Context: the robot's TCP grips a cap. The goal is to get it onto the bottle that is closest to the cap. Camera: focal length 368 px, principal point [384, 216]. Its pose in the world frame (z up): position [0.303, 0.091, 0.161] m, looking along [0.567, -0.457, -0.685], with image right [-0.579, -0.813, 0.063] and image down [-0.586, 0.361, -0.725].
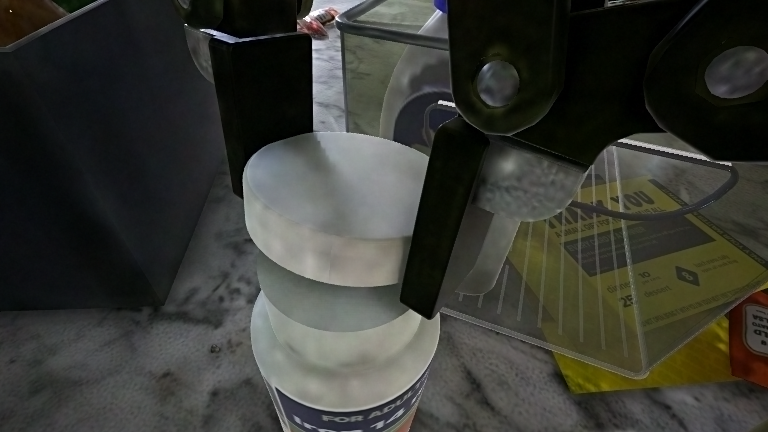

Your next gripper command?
Tilt the cap's top 6° to the left and 9° toward the viewer, pivoting on its lower end. Move the cap 1.2 mm to the left and 5.5 mm toward the viewer. Then guide it straight on.

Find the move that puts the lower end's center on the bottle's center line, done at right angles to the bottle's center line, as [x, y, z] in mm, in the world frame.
[-4.1, 3.9, 0.0]

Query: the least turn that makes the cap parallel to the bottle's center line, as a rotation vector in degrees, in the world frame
[-10, -4, 0]

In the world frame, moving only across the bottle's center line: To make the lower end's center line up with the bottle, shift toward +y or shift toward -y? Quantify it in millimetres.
+y, 3.9 mm

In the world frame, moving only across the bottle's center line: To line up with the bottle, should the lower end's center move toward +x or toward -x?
-x

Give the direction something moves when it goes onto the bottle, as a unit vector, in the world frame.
[0.00, 0.00, -1.00]
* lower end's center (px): [352, 214]
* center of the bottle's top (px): [346, 252]
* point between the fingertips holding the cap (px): [347, 236]
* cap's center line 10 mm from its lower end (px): [357, 177]
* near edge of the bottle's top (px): [346, 332]
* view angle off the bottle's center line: 41°
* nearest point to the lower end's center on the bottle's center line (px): [346, 231]
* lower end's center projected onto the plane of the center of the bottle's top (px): [351, 235]
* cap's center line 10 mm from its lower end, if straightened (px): [352, 180]
